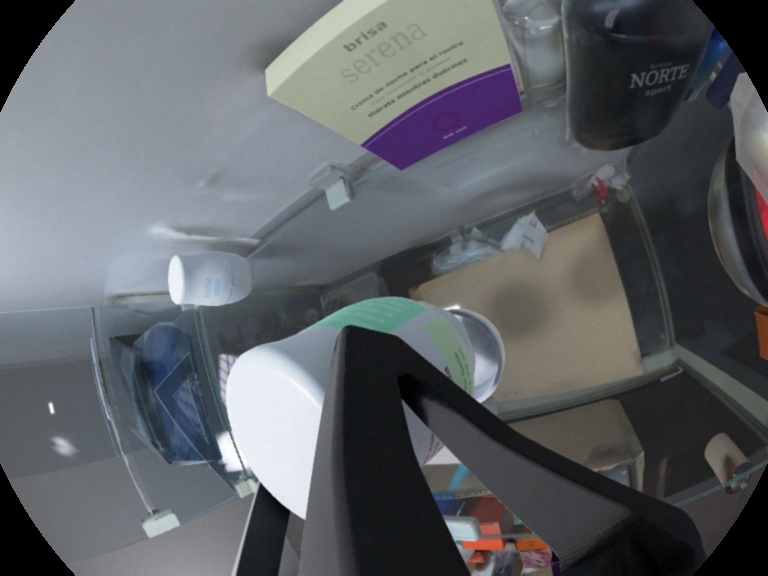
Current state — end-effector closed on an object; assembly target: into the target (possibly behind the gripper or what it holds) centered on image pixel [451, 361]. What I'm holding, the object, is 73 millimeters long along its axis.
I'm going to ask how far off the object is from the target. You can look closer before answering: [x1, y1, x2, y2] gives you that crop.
[230, 190, 570, 530]
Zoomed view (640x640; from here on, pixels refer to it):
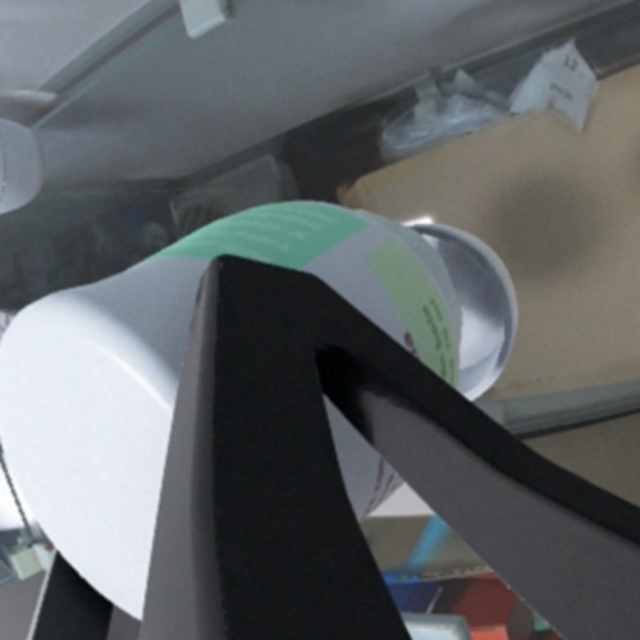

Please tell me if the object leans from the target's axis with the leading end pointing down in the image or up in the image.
up

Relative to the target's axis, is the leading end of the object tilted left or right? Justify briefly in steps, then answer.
Leading end at [357, 314]
50 mm back along its center line: [216, 417]
If it were straight, that would be at [205, 398]
The difference has a component of 10.0 px right
At about 5.84 px/mm, that's 10.0 / 5.84 = 1.7 mm
Its rear end leans asin(1.7 / 50) = 2° that way, so its leading end points left
Final answer: left

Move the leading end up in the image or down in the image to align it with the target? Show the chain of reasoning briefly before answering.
Leading end at [357, 314], target at [417, 322]
Gap along the axis ≈ 33.5 mm
Pushed straight in, it lands at [409, 283]
Its miss has a component of 38.0 px up in the image
Scale that way ≈ 3.57 px/mm
Offset = 38.0 / 3.57 = 10.6 mm
Final answer: down
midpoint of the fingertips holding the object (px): [175, 392]
